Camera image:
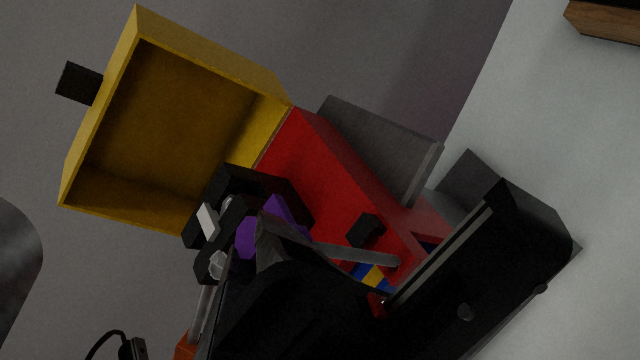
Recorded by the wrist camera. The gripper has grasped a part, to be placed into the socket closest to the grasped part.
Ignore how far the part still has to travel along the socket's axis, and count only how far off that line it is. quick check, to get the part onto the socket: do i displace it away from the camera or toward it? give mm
away from the camera, 6.7 mm
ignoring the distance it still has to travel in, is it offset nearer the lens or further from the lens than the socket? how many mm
nearer the lens, 6.7 mm
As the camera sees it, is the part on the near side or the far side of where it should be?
the near side
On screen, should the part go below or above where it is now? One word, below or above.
below
